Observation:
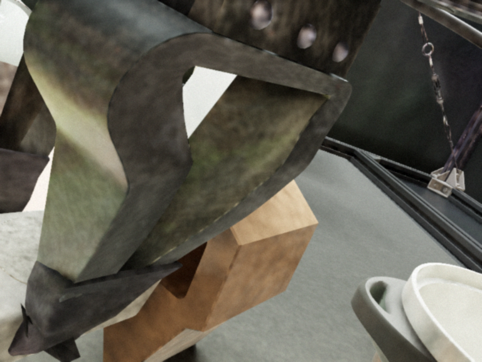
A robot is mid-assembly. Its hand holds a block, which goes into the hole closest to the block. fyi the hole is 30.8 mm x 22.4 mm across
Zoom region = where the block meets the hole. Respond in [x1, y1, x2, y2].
[10, 82, 290, 362]
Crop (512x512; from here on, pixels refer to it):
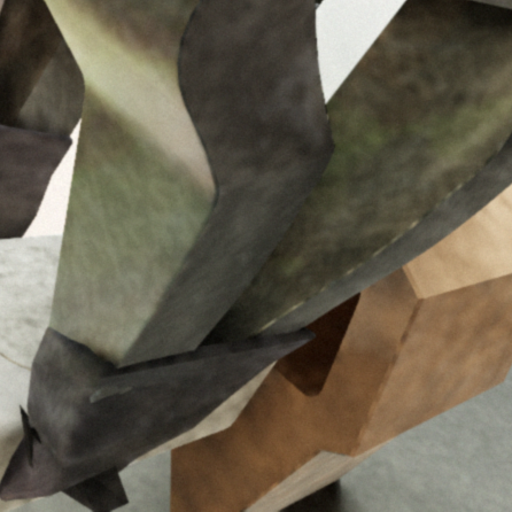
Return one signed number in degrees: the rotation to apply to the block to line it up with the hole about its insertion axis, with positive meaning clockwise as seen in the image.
-13
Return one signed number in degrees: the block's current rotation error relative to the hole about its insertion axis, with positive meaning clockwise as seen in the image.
13
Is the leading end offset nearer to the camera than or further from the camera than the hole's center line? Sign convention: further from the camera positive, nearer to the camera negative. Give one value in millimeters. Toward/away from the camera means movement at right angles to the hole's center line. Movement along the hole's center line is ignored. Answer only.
14
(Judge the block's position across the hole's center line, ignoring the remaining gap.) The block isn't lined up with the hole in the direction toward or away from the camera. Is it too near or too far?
Too far
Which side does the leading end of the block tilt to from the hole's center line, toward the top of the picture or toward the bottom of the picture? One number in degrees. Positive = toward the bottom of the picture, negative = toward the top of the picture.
0
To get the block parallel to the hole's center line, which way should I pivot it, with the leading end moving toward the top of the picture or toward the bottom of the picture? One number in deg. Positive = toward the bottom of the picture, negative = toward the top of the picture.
0
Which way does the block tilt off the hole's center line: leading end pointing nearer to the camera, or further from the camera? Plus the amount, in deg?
0 degrees
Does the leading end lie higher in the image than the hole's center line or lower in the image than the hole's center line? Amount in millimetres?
Lower, 3 mm
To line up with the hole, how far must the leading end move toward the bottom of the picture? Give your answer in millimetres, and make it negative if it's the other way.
-3
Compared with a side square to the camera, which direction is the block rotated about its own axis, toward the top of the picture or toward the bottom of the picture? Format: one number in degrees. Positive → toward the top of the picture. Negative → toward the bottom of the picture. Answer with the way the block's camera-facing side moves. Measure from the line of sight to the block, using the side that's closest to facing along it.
34
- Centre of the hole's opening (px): (273,290)
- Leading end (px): (214,321)
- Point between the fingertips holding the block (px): (3,389)
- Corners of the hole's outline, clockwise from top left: (233,181), (366,282), (315,405), (194,296)
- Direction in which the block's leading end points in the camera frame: [0.56, -0.04, 0.83]
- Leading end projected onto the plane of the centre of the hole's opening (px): (218,320)
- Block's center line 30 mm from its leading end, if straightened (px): (45,361)
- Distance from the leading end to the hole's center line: 14 mm
